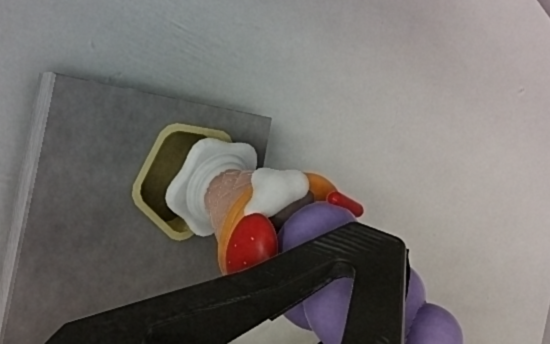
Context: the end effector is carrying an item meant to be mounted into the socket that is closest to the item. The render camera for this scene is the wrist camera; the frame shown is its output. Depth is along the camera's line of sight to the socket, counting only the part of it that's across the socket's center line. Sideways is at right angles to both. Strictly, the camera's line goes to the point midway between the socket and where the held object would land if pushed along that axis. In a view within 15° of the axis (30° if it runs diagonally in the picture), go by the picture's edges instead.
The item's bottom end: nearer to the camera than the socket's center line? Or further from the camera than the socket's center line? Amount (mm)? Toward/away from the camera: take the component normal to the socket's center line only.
further, 6 mm
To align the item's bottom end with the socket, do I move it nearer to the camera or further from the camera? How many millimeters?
nearer, 6 mm
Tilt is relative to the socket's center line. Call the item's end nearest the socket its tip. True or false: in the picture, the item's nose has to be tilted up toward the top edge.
False
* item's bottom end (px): [213, 184]
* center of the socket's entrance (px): [190, 179]
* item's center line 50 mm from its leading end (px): [297, 246]
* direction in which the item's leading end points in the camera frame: [-0.51, -0.22, 0.83]
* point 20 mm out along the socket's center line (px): [216, 191]
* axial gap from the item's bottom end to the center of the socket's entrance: 8 mm
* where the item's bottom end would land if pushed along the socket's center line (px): [204, 180]
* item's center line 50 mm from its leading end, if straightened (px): [301, 220]
